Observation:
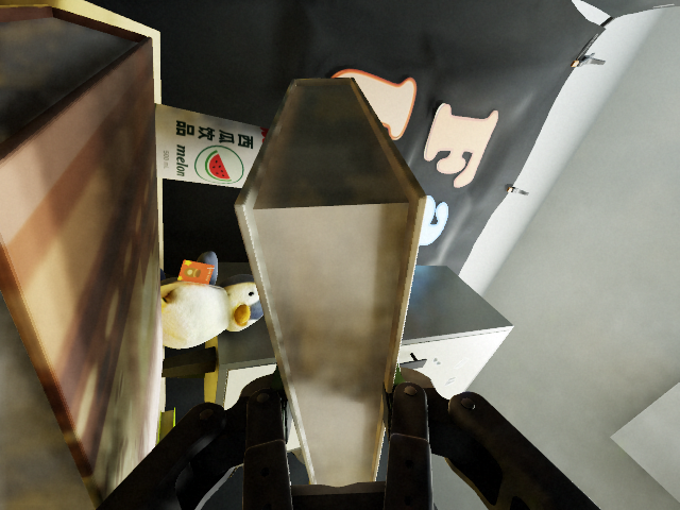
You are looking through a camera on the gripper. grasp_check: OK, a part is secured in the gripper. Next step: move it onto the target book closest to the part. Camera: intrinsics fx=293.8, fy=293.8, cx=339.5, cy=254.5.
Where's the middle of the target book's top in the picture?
(146, 341)

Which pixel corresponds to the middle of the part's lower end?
(304, 301)

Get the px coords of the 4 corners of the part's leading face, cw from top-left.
(291, 78), (317, 318), (315, 504), (232, 205)

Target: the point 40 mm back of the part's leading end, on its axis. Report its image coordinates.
(363, 298)

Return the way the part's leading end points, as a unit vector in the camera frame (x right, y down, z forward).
[-1.00, 0.05, -0.03]

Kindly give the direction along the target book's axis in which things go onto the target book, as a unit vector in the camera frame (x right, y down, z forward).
[-0.89, -0.03, -0.46]

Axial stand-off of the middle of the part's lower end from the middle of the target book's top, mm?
90 mm

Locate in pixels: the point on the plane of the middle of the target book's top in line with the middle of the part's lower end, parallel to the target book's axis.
(146, 309)

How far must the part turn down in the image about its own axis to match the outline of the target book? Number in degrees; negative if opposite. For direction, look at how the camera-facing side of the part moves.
-1

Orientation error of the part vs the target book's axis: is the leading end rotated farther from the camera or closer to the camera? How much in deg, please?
Farther, 26°

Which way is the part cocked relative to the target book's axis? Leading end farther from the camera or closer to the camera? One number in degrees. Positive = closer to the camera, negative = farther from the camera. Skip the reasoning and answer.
-26

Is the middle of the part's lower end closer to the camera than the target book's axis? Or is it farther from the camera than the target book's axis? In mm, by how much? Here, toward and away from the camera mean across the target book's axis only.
Can't tell exactly from this view: probably between 15 mm closer and 5 mm farther. I'd look again from closer, or from another side.

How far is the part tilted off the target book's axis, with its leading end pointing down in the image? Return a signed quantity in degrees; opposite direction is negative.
-1

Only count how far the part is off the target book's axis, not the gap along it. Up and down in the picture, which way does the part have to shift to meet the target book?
Down

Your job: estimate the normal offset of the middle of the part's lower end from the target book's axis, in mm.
19 mm
